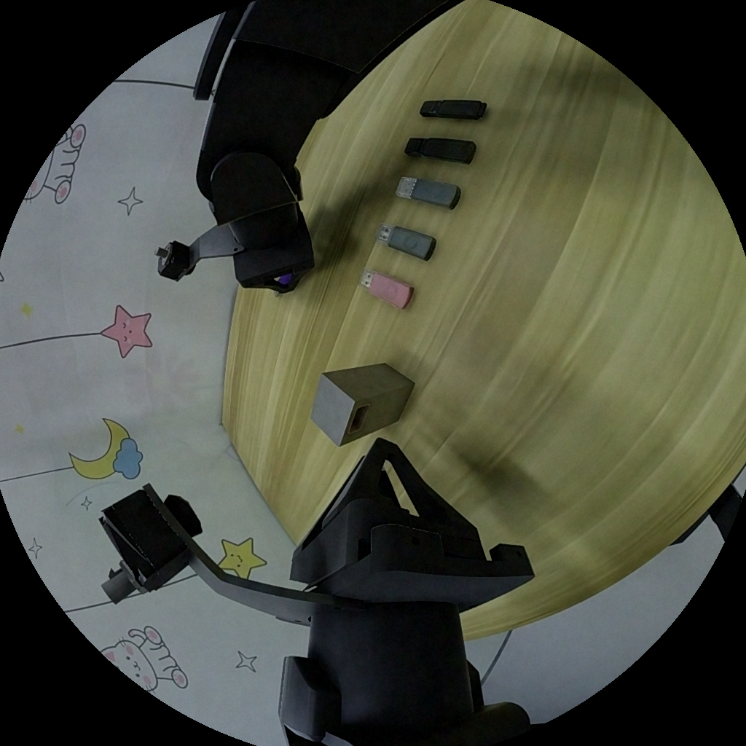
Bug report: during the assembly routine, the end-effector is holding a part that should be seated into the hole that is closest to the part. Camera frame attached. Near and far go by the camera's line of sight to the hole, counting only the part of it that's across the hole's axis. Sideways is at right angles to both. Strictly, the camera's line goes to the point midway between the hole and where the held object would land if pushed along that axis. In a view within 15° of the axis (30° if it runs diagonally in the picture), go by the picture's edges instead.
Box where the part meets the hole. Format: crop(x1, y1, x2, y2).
crop(330, 380, 440, 490)
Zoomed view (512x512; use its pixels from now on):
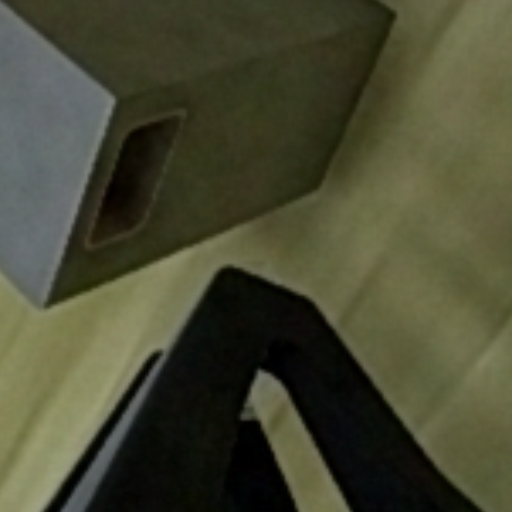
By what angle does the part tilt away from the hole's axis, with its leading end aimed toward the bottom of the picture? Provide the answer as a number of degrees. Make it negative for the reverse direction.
-15
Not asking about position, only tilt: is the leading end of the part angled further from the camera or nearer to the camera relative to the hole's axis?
further
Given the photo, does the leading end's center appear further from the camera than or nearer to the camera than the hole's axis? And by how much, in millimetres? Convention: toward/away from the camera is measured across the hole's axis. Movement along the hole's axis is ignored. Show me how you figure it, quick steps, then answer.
Leading end at (220, 299), hole at (134, 180)
Gap along the axis ≈ 16.0 mm
Pushed straight in, it lands at (143, 231)
Its miss has a component of 39.7 px further from the camera
Scale that way ≈ 3.17 px/mm
Offset = 39.7 / 3.17 = 12.5 mm
Final answer: 12.5 mm further
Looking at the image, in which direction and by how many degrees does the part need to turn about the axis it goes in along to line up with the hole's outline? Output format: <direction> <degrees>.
counterclockwise 9
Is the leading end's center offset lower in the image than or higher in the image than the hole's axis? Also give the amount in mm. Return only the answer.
4.6 mm lower
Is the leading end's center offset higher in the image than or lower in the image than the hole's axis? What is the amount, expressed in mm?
4.6 mm lower
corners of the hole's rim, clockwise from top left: (127, 130), (185, 111), (141, 225), (85, 248)
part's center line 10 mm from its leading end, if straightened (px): (272, 344)
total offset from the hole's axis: 13.3 mm
